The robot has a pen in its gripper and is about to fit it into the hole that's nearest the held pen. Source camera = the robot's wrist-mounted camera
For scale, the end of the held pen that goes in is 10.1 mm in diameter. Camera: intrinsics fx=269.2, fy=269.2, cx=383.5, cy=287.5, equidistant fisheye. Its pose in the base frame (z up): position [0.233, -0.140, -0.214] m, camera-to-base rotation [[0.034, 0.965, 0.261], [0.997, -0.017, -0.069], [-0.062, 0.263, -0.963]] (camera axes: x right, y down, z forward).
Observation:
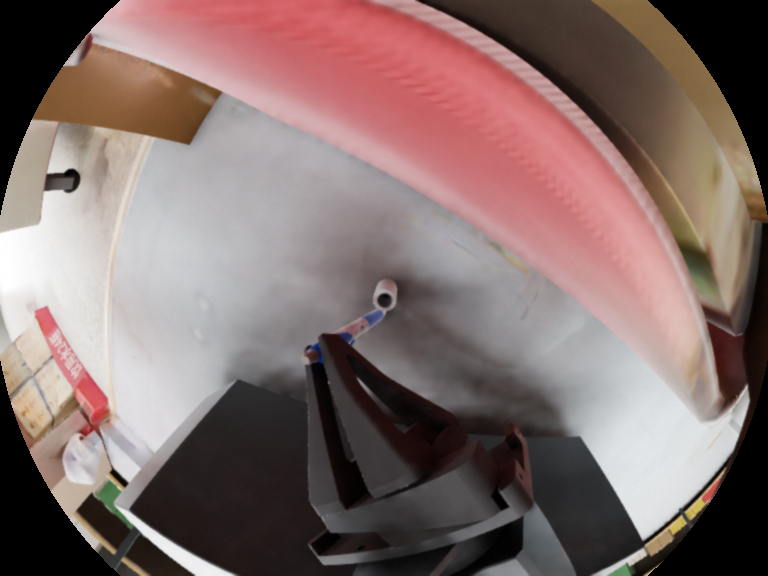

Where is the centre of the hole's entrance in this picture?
[384, 300]
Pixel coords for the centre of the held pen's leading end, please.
[384, 310]
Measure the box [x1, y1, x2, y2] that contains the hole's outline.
[377, 293, 391, 307]
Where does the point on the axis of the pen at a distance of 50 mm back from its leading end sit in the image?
[367, 321]
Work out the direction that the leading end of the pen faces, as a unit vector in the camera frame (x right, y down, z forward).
[0.25, -0.08, 0.97]
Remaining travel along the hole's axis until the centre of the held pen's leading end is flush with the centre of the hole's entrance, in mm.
Hard to tell at this size: probably 0 to 7 mm. A closer look would settle it.
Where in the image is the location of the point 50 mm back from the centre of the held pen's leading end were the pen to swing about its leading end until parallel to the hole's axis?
[379, 334]
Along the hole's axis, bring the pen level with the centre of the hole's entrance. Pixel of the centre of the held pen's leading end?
[384, 309]
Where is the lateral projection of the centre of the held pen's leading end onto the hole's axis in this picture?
[384, 301]
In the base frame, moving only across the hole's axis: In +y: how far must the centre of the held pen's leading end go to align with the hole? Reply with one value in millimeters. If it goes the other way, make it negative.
0.6
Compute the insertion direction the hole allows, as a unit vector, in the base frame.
[0.00, 0.00, -1.00]
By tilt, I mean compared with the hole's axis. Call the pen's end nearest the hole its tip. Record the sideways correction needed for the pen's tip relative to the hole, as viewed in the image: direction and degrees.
Left, 12.5°
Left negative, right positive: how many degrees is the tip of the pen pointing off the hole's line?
12.5°
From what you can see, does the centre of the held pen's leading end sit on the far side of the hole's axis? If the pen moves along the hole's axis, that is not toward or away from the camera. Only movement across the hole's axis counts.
Yes
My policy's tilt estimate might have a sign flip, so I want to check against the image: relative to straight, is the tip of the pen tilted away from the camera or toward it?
The tip is tilted away from the camera.
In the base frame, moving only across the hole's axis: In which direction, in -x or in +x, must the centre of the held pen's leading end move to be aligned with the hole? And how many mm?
-x, 9.1 mm
